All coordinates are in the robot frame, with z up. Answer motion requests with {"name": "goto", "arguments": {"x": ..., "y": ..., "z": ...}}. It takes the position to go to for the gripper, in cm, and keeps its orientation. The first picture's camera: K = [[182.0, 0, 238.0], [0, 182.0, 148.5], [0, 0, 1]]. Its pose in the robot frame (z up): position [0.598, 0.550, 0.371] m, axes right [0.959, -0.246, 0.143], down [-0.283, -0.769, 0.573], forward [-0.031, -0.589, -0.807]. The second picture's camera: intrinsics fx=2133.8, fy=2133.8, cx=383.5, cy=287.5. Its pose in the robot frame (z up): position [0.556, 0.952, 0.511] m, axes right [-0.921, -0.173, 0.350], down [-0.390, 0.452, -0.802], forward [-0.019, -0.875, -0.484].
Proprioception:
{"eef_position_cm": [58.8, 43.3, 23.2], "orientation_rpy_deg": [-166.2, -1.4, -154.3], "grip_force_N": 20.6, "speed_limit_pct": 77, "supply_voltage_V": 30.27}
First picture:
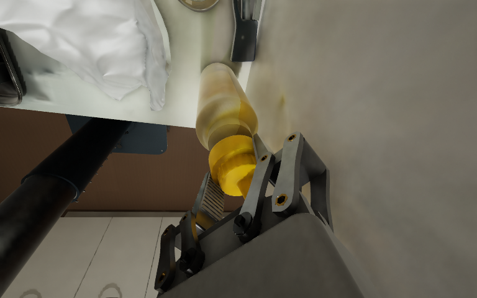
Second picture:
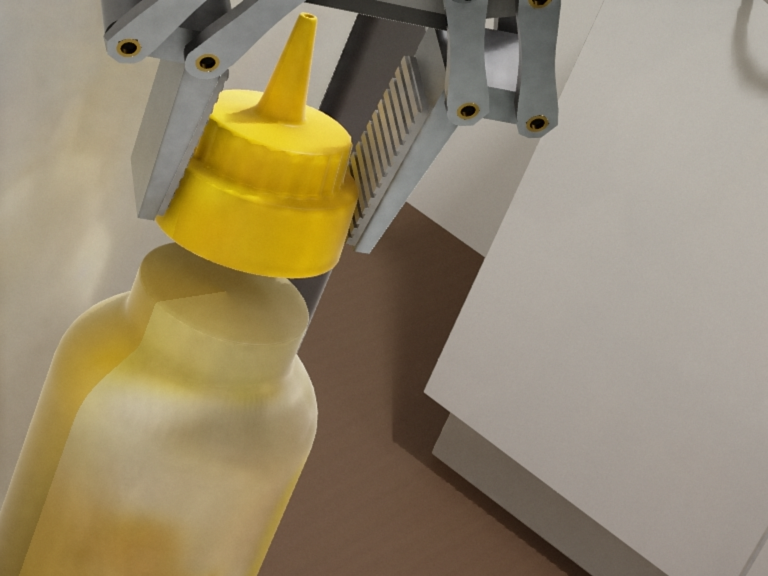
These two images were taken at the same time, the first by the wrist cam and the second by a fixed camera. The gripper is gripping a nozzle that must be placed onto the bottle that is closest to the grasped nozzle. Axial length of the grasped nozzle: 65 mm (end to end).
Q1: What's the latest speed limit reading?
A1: 77%
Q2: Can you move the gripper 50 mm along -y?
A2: {"name": "goto", "arguments": {"x": 58.8, "y": 38.3, "z": 23.2}}
